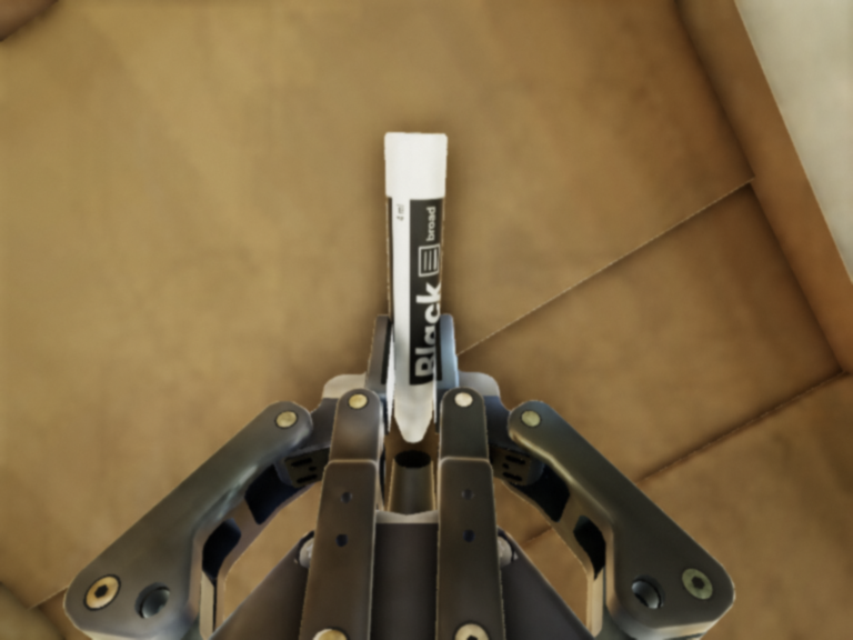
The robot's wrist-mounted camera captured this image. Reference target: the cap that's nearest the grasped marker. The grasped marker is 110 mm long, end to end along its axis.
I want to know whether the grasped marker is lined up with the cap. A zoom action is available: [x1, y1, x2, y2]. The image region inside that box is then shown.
[280, 320, 480, 520]
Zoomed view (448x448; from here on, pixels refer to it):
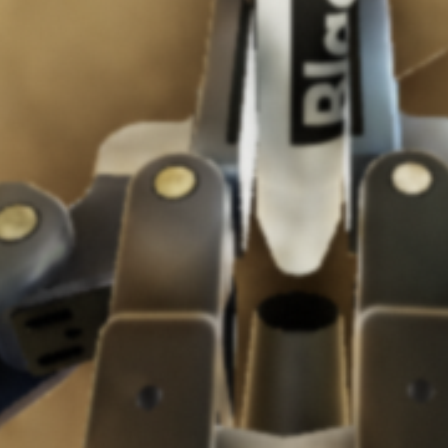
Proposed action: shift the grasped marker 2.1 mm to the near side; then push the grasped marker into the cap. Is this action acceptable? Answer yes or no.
No. Tilt the grasped marker's tail end 14° to the far side, pivoting on its leading end. Then make that move, and guide it straight in.
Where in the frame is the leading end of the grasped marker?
[298, 259]
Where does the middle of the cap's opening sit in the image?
[298, 312]
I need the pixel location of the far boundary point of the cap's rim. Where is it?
[298, 293]
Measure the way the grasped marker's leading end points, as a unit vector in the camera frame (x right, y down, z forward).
[-0.02, 0.92, 0.40]
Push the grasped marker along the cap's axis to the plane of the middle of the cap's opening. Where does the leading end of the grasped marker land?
[297, 306]
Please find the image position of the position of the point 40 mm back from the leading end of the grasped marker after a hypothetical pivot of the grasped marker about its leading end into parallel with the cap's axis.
[304, 36]
